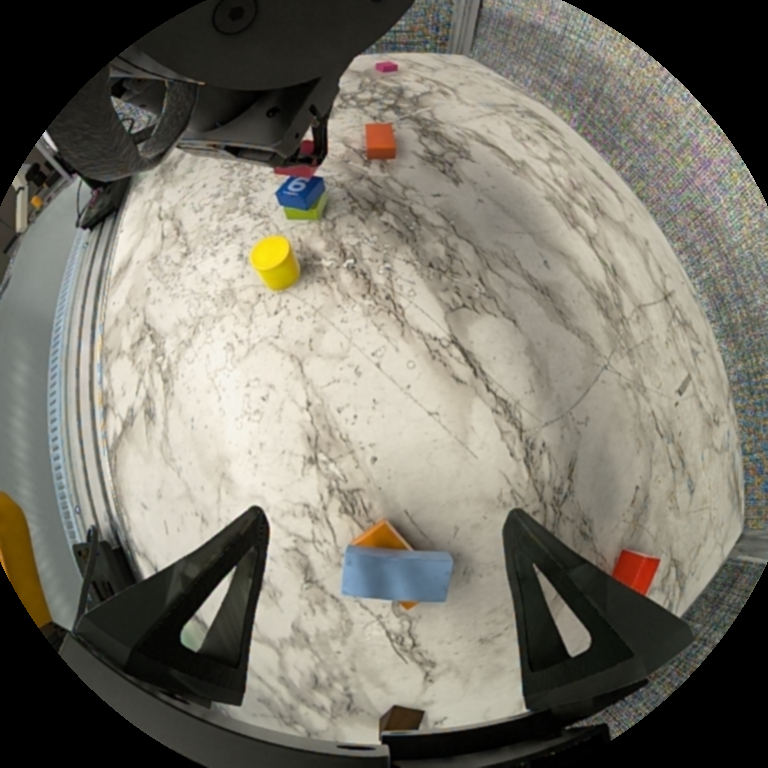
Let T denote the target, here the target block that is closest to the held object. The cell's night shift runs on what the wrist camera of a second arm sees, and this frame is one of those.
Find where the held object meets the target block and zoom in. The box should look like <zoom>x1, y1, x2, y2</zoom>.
<zoom>250, 110, 360, 220</zoom>
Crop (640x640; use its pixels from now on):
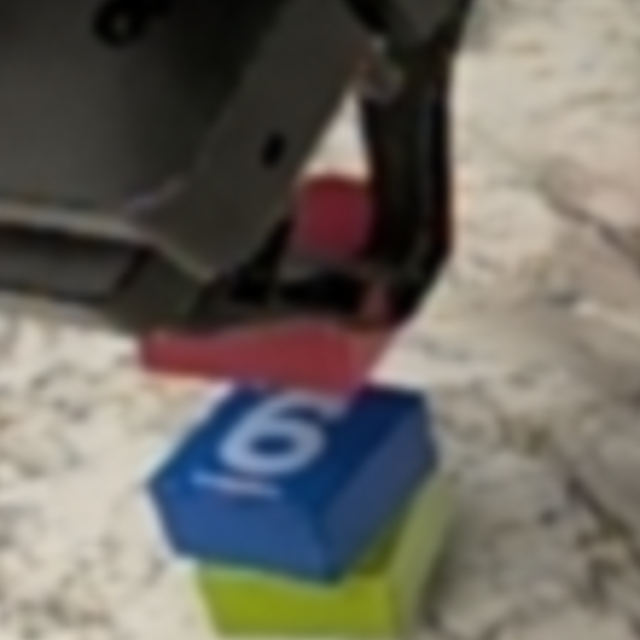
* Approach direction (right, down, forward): [-0.01, 0.21, 0.98]
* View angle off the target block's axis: 53.5 degrees
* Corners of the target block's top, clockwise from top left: [255, 359], [430, 388], [315, 516], [138, 483]

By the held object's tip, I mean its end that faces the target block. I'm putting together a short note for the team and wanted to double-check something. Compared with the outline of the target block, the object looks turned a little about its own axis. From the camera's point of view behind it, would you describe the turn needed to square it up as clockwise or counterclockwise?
Clockwise

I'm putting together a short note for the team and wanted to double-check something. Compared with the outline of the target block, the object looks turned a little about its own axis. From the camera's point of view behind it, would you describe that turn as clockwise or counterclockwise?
Counterclockwise

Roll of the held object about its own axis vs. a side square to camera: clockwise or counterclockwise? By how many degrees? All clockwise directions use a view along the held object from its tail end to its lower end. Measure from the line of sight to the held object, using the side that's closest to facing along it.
32.2 degrees clockwise
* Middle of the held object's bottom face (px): [294, 319]
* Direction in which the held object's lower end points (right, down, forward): [-0.08, 0.14, 0.99]
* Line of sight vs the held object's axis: 52.5 degrees

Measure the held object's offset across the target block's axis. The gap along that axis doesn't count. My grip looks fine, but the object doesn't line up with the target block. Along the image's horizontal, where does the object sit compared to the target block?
To the right of it.

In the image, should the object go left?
Yes
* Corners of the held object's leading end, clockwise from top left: [243, 246], [447, 270], [352, 402], [140, 376]

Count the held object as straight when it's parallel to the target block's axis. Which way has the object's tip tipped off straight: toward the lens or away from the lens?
Away from the lens, by 4.7°.

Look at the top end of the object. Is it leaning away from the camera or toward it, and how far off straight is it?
Toward the camera, 4.7 degrees
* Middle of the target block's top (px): [283, 432]
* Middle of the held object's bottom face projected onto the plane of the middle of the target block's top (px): [323, 428]
